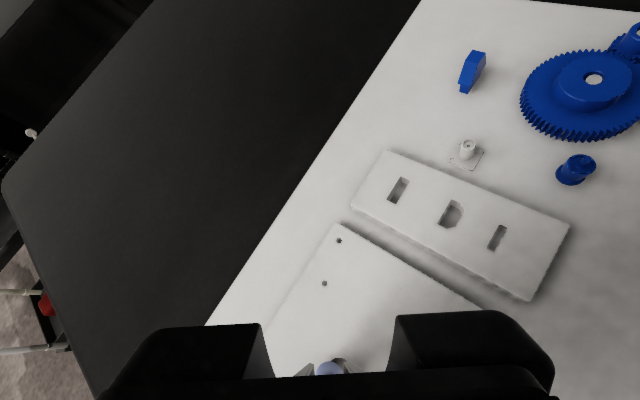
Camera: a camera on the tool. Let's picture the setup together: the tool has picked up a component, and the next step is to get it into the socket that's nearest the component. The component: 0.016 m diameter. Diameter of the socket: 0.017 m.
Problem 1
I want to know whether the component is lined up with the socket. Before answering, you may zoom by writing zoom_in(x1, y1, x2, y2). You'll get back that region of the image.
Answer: zoom_in(270, 300, 370, 400)
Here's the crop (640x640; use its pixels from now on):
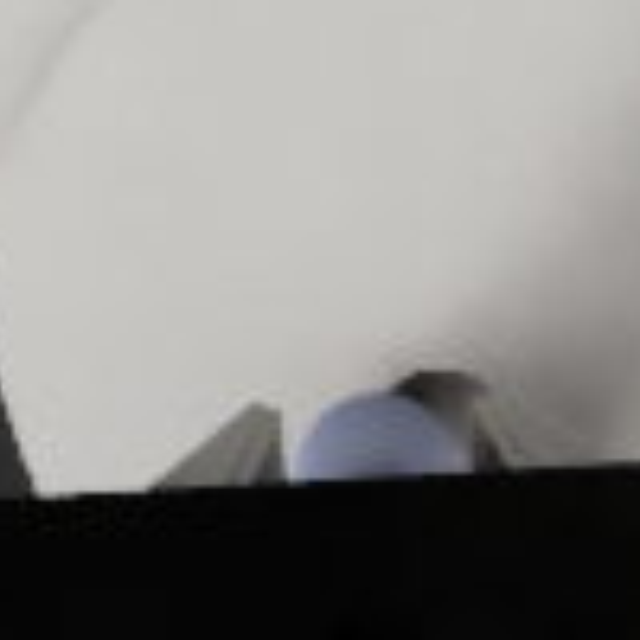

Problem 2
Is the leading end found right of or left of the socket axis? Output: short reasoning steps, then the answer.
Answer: Leading end at [378, 491], socket at [446, 475]
Gap along the axis ≈ 4.5 mm
Pushed straight in, it lands at [392, 480]
Its miss has a component of 54.1 px left
Scale that way ≈ 10.34 px/mm
Offset = 54.1 / 10.34 = 5.2 mm
So: left

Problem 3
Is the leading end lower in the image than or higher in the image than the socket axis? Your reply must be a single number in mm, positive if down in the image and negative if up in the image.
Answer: +0.7
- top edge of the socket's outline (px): [444, 369]
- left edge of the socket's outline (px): [357, 468]
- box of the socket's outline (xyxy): [359, 370, 537, 584]
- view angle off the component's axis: 12°
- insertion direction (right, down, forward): [0.33, 0.33, 0.88]
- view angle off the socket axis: 19°
